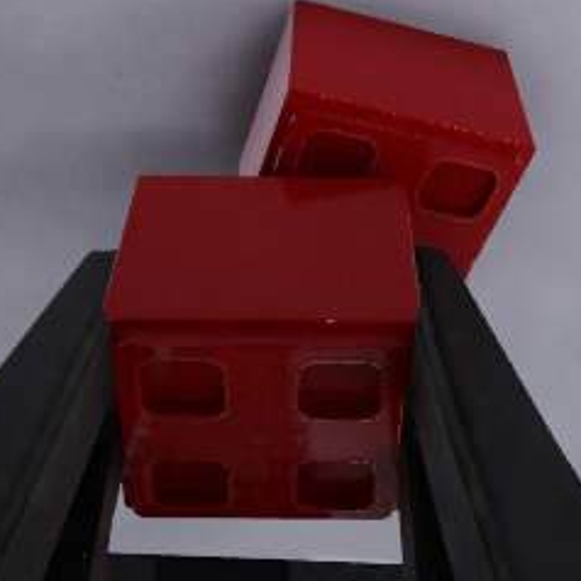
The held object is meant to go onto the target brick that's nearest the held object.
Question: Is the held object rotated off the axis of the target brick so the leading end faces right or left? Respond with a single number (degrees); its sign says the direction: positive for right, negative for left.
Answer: -1
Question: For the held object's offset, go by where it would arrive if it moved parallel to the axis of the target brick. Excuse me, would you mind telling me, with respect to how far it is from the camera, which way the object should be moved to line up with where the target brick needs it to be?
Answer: Nearer the camera
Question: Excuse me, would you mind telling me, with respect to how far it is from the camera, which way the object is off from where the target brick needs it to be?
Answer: Too far from the camera
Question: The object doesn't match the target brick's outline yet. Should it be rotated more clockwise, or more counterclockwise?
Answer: It should be rotated more clockwise.
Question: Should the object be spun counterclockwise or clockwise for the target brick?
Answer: Clockwise
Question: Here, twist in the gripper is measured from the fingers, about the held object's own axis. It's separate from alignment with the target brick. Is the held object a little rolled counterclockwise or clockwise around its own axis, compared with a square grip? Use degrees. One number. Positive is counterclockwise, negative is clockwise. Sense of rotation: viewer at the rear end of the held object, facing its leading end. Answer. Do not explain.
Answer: 1
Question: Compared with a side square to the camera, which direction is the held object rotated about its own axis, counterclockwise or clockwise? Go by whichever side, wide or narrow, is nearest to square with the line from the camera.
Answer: Counterclockwise
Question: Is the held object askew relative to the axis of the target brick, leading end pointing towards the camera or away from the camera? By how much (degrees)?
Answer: 1° away
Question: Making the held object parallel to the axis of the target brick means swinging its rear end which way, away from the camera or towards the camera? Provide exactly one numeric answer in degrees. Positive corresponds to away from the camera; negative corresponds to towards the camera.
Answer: 1
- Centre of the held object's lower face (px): (271, 270)
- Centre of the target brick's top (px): (375, 221)
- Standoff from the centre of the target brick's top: 3.1 mm
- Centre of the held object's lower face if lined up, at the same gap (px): (377, 241)
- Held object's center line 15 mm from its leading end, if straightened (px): (262, 386)
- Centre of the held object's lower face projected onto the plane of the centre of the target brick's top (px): (272, 250)
